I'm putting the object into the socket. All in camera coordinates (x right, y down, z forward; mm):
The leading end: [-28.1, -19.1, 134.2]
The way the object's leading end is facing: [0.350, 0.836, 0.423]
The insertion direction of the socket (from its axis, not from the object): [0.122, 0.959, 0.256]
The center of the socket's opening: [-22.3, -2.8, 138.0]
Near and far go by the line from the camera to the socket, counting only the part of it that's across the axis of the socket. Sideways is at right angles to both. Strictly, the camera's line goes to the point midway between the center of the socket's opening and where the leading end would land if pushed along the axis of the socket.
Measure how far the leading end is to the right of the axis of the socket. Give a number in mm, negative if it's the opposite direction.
-3.5
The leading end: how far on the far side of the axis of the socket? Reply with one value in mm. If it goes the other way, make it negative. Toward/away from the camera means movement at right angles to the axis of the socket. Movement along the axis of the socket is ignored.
+1.3
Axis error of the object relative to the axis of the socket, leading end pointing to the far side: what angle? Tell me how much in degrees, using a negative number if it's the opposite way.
+8.4
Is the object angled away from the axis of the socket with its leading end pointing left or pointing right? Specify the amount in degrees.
Right, 15.7°
